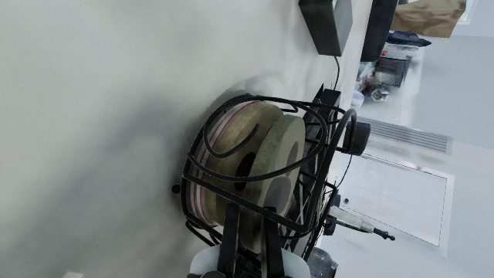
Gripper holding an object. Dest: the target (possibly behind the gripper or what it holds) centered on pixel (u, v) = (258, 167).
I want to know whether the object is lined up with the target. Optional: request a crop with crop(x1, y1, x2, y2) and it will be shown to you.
crop(140, 28, 390, 278)
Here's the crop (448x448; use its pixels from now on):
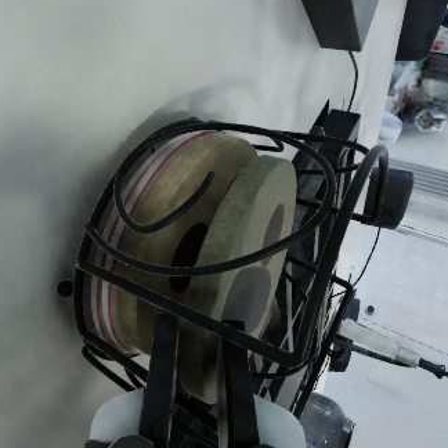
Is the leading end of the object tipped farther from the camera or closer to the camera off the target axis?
closer
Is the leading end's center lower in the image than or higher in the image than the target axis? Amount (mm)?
lower, 4.2 mm
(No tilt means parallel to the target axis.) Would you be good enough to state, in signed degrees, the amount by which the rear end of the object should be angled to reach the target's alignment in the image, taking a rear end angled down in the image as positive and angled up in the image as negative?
+4°
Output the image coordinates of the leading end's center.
(237, 271)
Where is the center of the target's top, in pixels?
(212, 250)
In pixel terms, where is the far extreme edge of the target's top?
(244, 265)
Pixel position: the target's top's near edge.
(157, 225)
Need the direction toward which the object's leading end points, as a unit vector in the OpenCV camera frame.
[-0.88, -0.25, 0.41]
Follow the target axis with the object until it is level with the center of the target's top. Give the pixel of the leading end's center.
(208, 259)
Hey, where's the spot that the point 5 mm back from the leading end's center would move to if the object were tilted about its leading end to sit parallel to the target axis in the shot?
(247, 276)
